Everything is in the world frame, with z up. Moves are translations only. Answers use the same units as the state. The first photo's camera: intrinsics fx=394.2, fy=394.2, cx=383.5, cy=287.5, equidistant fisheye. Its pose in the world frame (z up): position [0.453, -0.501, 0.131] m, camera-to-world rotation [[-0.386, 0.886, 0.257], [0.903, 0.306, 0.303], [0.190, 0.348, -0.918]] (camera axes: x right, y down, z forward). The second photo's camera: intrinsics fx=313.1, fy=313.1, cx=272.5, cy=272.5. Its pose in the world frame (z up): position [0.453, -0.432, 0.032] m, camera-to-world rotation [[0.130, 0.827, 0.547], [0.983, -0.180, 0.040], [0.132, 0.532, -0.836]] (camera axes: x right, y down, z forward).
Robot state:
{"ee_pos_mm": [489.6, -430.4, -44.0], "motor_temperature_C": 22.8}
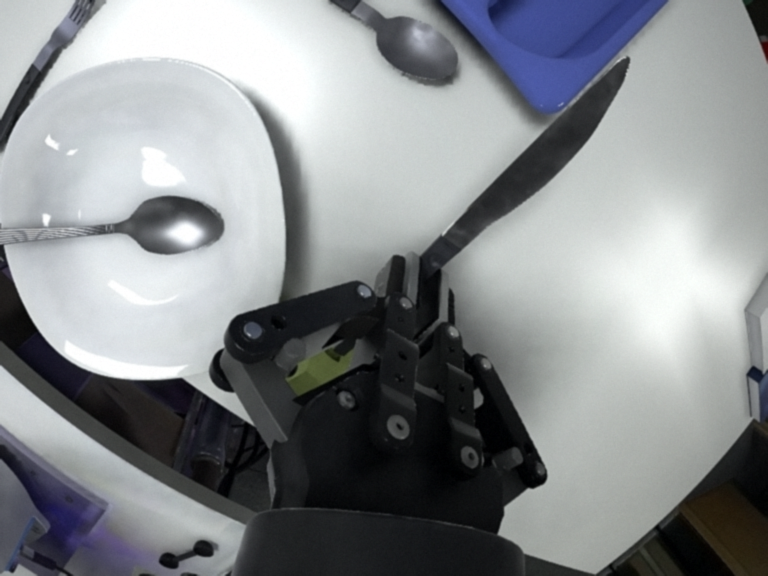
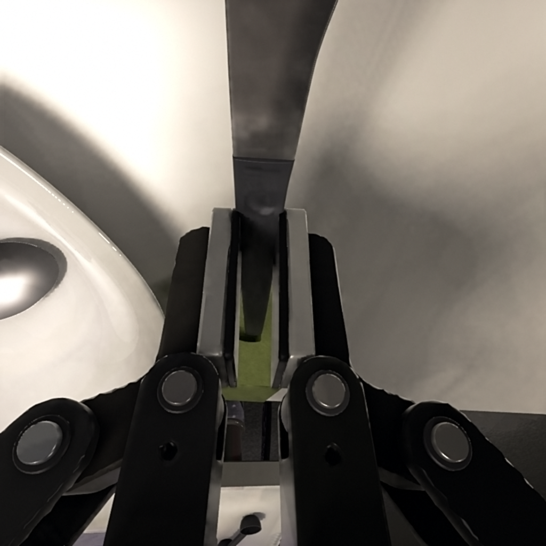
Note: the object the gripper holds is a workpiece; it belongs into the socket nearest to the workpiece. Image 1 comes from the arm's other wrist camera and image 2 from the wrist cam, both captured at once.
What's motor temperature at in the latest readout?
22.8 C
